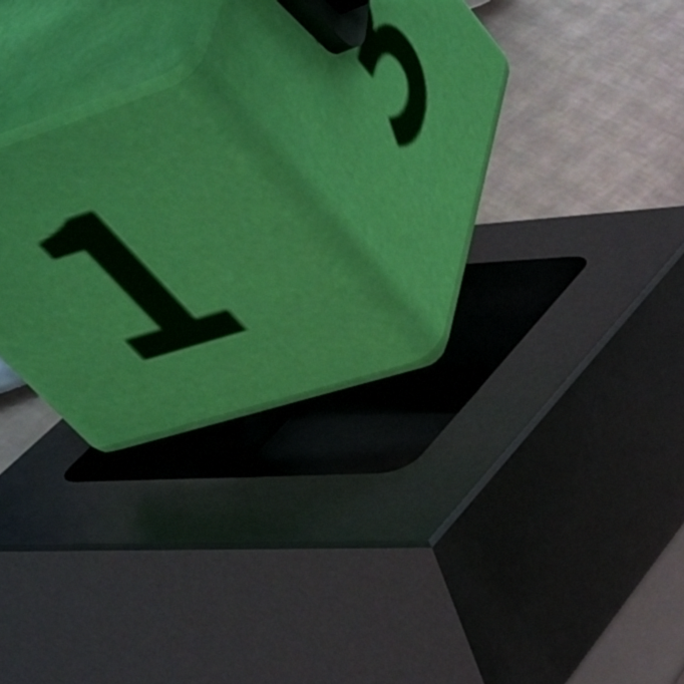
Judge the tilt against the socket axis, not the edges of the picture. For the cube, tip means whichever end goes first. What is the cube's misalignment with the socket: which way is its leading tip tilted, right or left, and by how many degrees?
Right, 17 degrees
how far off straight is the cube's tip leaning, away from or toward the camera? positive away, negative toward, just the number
+14°
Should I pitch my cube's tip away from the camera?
No.
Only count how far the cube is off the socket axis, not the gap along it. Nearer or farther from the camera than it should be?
nearer
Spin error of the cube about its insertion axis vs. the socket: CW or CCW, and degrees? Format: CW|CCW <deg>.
CCW 9
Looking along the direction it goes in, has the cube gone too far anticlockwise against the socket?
Yes
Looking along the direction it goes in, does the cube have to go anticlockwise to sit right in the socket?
No
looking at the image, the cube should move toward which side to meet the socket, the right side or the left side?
the left side
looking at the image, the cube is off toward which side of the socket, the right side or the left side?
the right side
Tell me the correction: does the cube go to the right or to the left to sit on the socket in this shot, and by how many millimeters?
To the left, 3.6 millimeters
